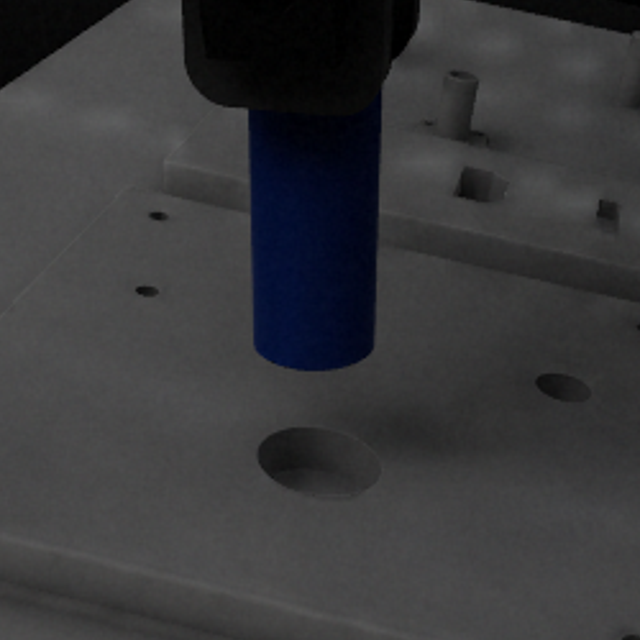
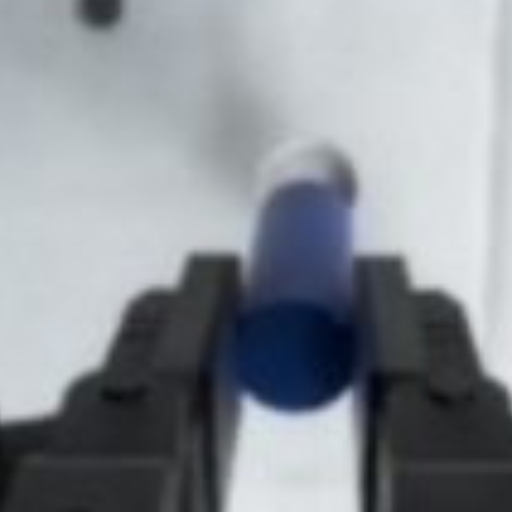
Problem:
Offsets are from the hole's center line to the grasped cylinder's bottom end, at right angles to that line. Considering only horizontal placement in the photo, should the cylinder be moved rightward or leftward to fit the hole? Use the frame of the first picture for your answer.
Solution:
It should be moved rightward.

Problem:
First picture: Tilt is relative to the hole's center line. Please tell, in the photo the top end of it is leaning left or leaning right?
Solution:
left

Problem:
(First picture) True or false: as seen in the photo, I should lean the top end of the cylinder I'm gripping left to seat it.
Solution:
False

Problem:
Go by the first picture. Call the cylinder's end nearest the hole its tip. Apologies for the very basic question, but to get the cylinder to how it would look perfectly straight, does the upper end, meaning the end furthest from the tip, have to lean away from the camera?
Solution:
No

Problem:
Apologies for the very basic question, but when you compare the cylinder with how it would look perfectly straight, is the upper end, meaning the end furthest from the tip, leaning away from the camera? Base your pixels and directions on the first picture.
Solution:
Yes
